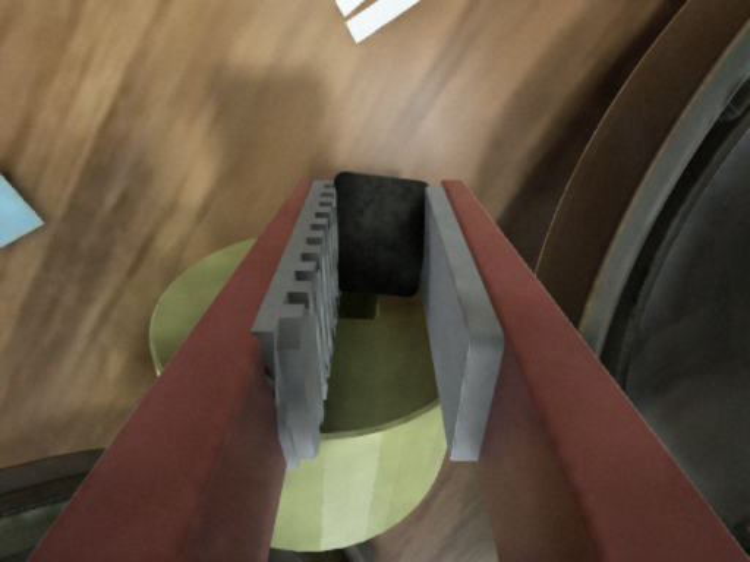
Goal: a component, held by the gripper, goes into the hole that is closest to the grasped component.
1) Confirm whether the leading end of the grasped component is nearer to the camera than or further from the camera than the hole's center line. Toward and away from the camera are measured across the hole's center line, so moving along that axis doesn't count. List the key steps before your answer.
Leading end at (375, 294), hole at (324, 300)
Gap along the axis ≈ 4.0 mm
Pushed straight in, it lands at (373, 311)
Its miss has a component of 7.9 px nearer to the camera
Scale that way ≈ 3.14 px/mm
Offset = 7.9 / 3.14 = 2.5 mm
Final answer: nearer
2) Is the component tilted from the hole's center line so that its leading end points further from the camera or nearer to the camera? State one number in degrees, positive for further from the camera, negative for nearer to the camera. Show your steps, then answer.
If it were straight, the component would be seen about 55° from end-on
It's seen about 73° from end-on
Its back end leans 73 - 55 = 18° further from the camera, so its leading end points nearer to the camera
Final answer: -18
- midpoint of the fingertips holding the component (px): (380, 231)
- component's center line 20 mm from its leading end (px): (384, 183)
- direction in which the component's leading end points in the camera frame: [-0.08, 0.96, 0.25]
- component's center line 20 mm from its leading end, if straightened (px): (387, 191)
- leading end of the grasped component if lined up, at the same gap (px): (324, 283)
